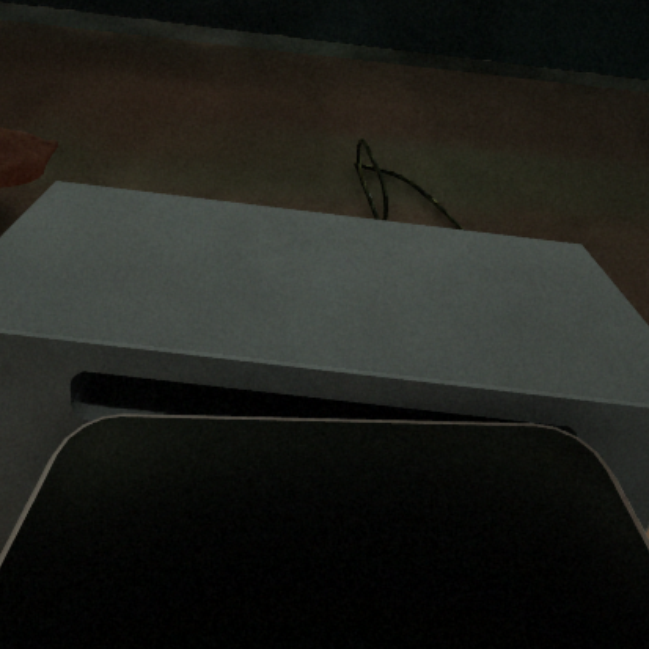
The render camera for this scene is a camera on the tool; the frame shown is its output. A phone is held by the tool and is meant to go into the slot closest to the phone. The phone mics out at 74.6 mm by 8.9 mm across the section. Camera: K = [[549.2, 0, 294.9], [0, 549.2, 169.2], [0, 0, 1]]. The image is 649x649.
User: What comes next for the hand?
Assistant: Turn the phone 7.8 degrees clockwise, as seen from its rear end. Then guide it straight in.
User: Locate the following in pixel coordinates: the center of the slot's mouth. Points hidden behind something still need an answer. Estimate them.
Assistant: [324, 423]
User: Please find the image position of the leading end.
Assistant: [324, 432]
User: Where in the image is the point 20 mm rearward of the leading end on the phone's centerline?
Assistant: [325, 579]
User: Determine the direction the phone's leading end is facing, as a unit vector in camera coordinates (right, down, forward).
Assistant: [0.04, -0.40, 0.92]
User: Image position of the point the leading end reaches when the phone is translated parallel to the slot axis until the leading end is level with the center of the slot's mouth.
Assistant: [324, 423]
